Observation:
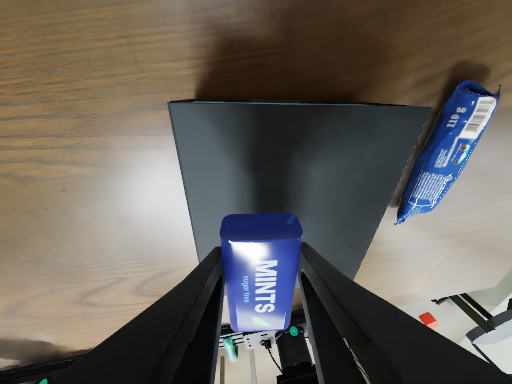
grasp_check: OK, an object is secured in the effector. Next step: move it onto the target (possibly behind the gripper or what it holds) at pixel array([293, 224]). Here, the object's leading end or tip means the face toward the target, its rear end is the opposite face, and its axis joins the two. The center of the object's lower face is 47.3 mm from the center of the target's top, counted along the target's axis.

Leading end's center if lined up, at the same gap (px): (314, 267)
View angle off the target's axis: 44°

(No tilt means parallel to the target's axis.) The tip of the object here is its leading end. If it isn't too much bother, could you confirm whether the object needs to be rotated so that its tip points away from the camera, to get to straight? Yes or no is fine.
No

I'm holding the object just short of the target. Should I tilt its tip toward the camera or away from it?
Toward the camera.
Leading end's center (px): (259, 262)

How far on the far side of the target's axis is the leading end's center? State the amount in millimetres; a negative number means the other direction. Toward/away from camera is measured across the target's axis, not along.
-22.7
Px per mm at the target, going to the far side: 0.8
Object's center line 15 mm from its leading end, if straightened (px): (262, 283)
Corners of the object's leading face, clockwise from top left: (227, 213), (291, 211), (282, 298), (234, 300)
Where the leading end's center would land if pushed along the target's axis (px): (251, 217)
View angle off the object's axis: 48°
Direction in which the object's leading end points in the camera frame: [-0.04, -0.45, 0.89]

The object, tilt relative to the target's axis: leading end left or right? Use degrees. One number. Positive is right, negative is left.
4

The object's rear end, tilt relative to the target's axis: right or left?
Left
